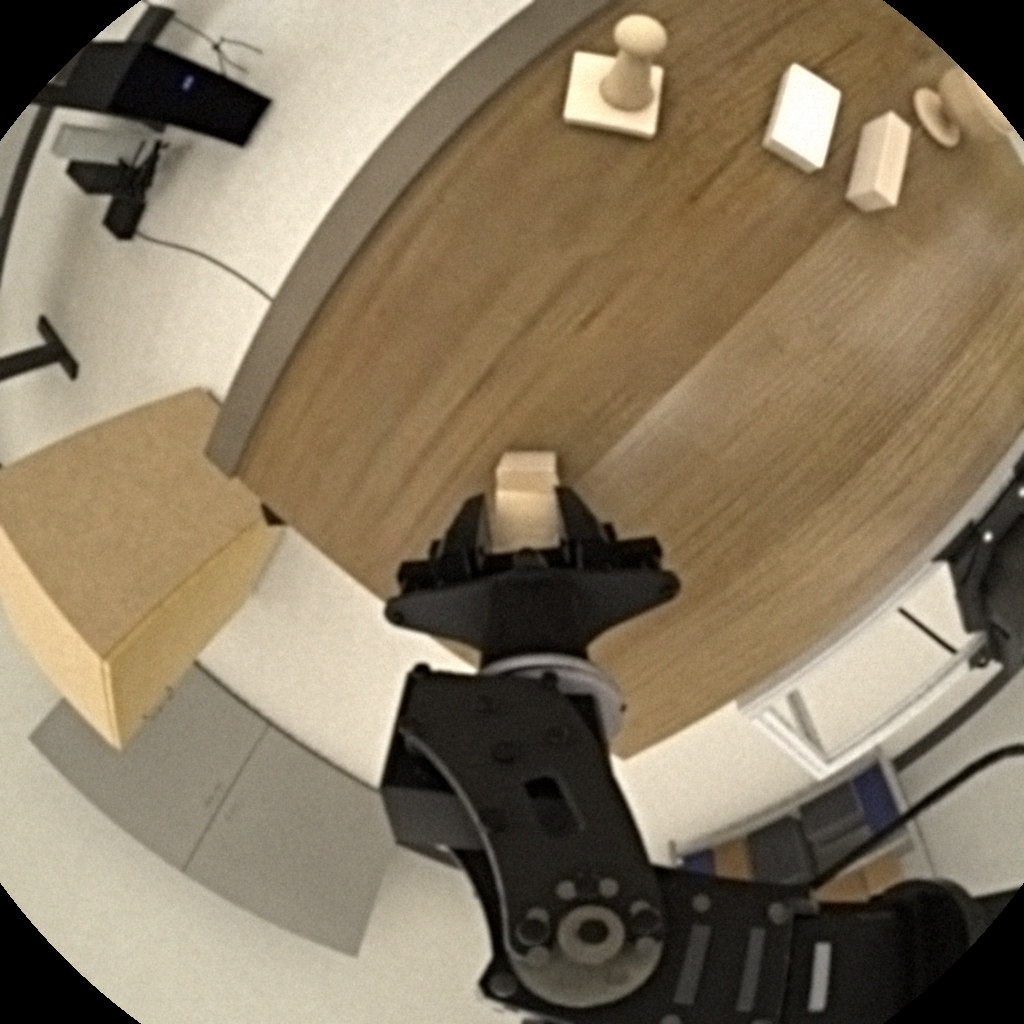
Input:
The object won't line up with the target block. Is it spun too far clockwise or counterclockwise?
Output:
It's spun 8° too far clockwise.
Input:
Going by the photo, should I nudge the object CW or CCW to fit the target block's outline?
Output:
Nudge it 8° CCW.
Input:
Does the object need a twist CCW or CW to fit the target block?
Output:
It needs an 8° twist CCW.
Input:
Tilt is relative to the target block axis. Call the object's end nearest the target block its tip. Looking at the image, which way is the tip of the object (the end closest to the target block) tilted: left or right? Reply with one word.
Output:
left
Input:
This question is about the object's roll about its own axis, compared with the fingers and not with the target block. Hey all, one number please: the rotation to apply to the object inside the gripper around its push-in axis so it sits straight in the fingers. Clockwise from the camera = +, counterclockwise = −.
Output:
-12°
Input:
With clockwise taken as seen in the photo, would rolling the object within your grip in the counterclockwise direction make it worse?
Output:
No
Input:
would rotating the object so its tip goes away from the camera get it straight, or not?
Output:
no
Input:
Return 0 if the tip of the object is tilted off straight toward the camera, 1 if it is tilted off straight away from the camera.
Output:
1
